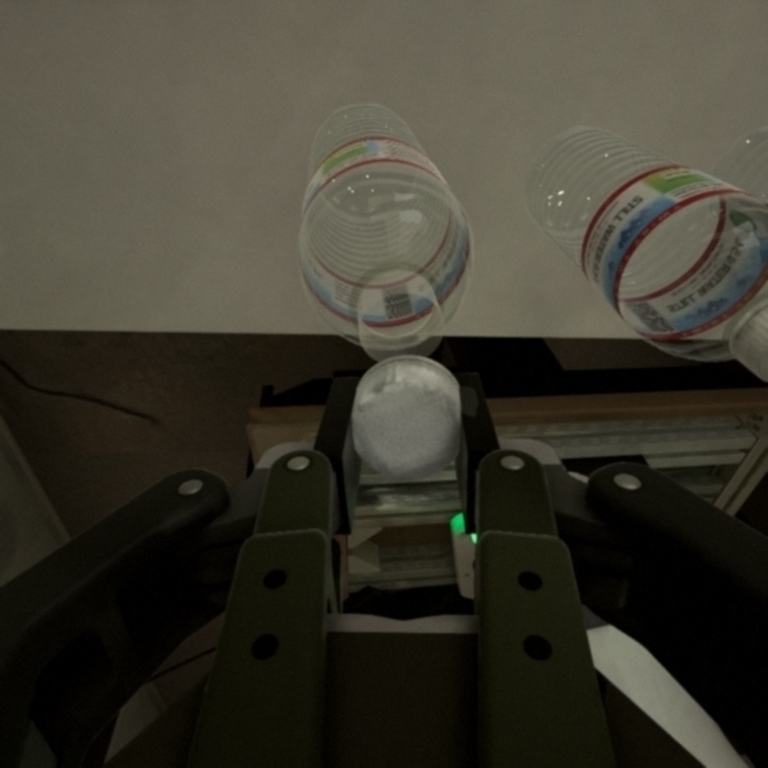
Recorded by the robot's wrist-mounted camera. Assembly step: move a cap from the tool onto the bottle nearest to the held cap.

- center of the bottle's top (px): [396, 308]
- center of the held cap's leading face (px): [408, 404]
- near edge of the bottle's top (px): [387, 263]
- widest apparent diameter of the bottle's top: 97 px
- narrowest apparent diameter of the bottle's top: 84 px
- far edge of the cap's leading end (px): [416, 449]
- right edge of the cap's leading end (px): [462, 396]
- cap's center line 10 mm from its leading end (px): [407, 424]
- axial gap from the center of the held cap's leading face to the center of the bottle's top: 34.6 mm
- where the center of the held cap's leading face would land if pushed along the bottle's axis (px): [394, 334]
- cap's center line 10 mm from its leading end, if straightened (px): [413, 431]
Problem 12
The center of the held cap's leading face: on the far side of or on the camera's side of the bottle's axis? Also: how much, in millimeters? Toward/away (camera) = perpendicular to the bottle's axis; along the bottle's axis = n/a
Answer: far side, 9.1 mm
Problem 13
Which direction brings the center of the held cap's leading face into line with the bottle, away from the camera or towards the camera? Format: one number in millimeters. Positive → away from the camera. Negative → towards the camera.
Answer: -9.1
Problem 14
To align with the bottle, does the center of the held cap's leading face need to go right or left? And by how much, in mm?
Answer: right, 2.2 mm
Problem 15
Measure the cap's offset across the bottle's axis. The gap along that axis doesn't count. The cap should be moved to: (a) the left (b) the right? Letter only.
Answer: b
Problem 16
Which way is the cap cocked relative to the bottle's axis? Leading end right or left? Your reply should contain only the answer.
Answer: right
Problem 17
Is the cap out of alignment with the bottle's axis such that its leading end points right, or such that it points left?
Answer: right
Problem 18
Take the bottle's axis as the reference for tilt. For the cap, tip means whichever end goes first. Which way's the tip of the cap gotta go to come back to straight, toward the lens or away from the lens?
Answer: Toward
